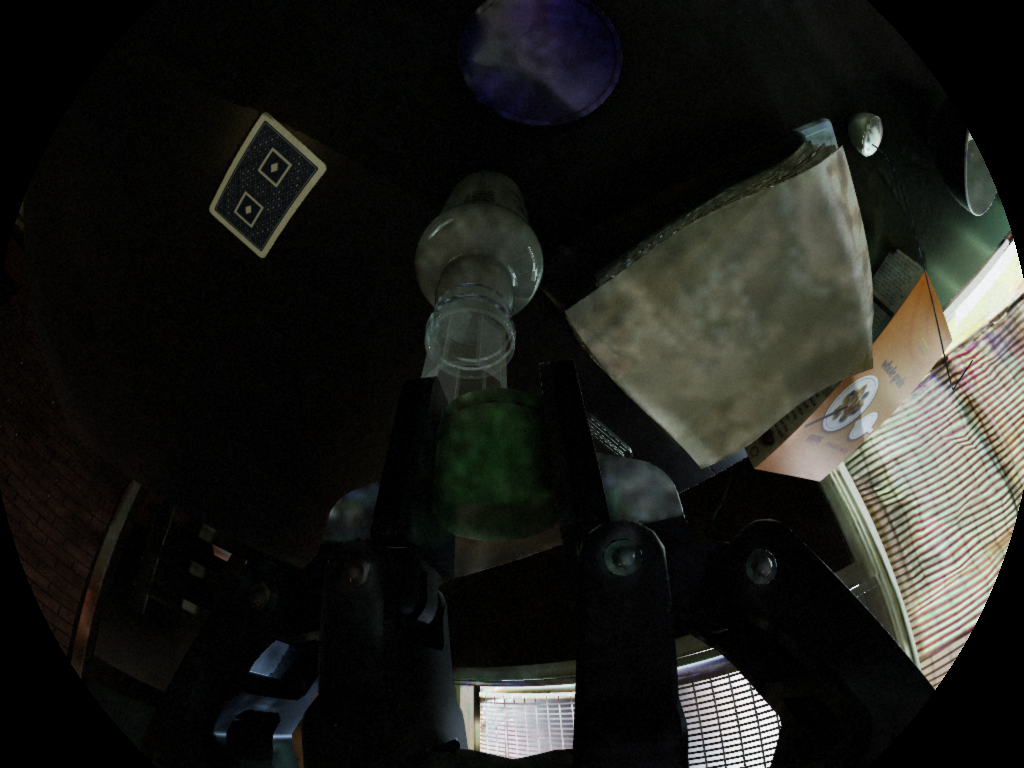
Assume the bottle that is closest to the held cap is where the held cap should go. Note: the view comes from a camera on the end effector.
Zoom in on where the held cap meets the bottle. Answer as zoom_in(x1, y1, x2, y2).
zoom_in(360, 320, 590, 550)
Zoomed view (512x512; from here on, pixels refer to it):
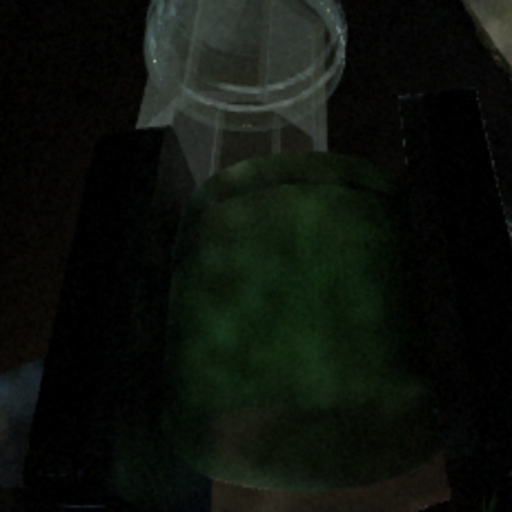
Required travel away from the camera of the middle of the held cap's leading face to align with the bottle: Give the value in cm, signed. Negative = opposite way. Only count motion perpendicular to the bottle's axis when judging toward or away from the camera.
-0.3
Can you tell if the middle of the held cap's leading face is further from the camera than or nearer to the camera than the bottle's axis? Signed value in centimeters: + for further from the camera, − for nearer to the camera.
0.3
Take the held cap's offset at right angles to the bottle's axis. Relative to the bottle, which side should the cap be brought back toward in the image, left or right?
Left
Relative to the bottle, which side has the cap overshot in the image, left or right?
Right
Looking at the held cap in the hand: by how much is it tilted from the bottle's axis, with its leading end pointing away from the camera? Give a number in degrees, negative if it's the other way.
-3.5
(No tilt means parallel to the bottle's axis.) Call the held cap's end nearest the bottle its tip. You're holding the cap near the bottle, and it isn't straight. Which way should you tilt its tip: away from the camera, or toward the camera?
away
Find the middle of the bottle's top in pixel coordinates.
(232, 164)
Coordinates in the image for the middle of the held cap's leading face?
(304, 234)
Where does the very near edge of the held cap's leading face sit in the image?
(313, 148)
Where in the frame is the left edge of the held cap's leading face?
(178, 230)
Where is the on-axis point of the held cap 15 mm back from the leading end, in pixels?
(306, 369)
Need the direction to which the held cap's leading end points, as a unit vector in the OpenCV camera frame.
[-0.04, -0.73, 0.68]
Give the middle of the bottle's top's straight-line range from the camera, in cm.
8.2 cm
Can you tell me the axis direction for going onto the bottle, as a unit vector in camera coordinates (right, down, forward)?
[-0.03, -0.69, 0.73]
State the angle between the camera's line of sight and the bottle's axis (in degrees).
45.2
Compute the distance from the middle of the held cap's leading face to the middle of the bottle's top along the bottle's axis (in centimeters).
0.6
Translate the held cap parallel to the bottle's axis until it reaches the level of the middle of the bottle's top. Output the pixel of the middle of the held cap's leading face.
(304, 188)
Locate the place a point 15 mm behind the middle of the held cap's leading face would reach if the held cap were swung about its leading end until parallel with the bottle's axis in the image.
(304, 364)
